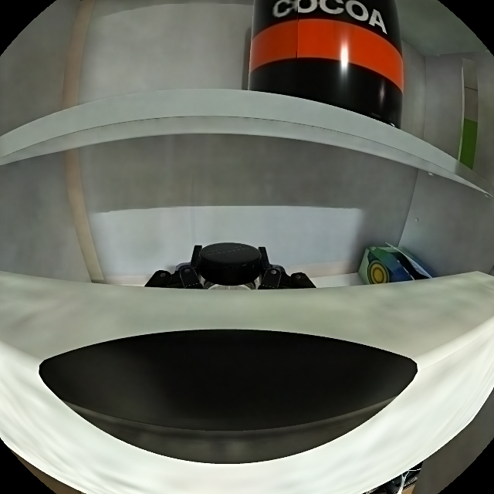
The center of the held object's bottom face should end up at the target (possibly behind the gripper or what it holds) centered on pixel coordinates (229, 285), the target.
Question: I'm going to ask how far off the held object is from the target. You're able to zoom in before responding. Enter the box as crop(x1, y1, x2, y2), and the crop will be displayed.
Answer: crop(180, 210, 280, 310)
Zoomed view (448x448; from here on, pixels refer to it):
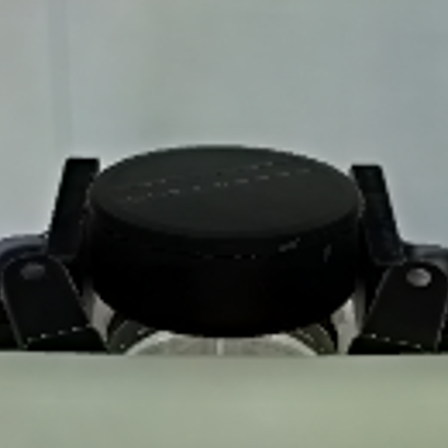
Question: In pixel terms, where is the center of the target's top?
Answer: [221, 335]
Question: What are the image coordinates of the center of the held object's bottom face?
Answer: [223, 274]
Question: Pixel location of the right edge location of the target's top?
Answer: [346, 336]
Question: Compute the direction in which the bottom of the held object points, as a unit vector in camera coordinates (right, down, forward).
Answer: [-0.05, 0.95, 0.32]
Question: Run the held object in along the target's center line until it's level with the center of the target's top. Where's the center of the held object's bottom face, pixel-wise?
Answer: [223, 295]
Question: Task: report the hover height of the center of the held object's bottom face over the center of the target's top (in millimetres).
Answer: 5.2 mm
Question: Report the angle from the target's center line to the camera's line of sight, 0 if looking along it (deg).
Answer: 52 degrees
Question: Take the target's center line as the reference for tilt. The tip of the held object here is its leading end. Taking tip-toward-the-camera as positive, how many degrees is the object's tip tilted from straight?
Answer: 9 degrees
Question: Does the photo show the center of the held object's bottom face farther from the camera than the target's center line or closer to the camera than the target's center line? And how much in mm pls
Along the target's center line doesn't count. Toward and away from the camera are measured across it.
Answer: Farther, 13.8 mm
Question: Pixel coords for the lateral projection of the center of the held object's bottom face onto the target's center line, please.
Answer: [222, 314]
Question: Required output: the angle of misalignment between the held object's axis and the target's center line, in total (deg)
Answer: 9 degrees
